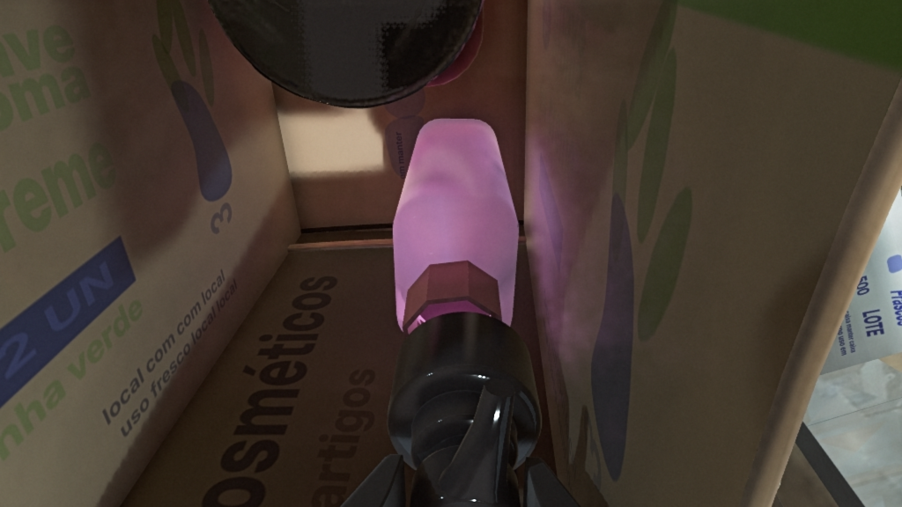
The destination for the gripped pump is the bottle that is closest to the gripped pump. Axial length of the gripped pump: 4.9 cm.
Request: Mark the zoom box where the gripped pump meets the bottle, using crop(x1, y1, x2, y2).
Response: crop(280, 197, 590, 507)
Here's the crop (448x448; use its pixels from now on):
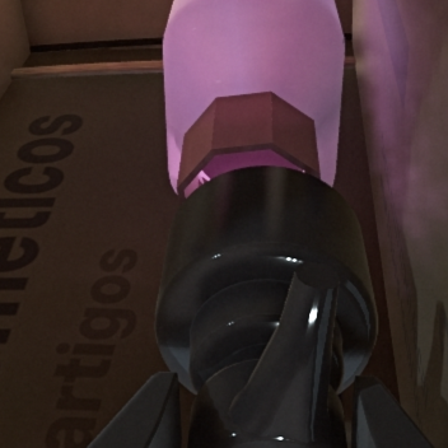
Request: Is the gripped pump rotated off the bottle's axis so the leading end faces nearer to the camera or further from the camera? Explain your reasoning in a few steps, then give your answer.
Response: Leading end at (265, 248)
30 mm back along its center line: (266, 375)
If it were straight, that would be at (267, 384)
The difference has a component of 8.6 px nearer to the camera
At about 4.7 px/mm, that's 8.6 / 4.7 = 1.8 mm
Its rear end leans asin(1.8 / 30) = 3° that way, so its leading end points further from the camera
=> further
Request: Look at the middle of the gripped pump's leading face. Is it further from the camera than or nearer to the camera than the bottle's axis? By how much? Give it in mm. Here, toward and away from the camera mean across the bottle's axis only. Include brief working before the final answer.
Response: Leading end at (265, 248), bottle at (251, 205)
Gap along the axis ≈ 12.0 mm
Pushed straight on, it lands at (264, 207)
Its miss has a component of 1.9 px further from the camera
Scale that way ≈ 4.12 px/mm
Offset = 1.9 / 4.12 = 0.5 mm
=> further, 0.5 mm
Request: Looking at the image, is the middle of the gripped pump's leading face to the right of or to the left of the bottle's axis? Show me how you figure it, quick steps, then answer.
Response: Leading end at (265, 248), bottle at (251, 205)
Gap along the axis ≈ 12.0 mm
Pushed straight on, it lands at (264, 207)
Its miss has a component of 13.0 px to the right
Scale that way ≈ 5.16 px/mm
Offset = 13.0 / 5.16 = 2.5 mm
=> right
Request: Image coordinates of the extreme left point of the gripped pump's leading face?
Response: (167, 248)
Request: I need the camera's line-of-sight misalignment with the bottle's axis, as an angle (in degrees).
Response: 38°
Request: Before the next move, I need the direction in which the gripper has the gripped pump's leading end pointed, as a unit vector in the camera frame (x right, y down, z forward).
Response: [0.01, -0.43, 0.90]
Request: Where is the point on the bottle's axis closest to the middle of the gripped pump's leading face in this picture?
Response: (251, 246)
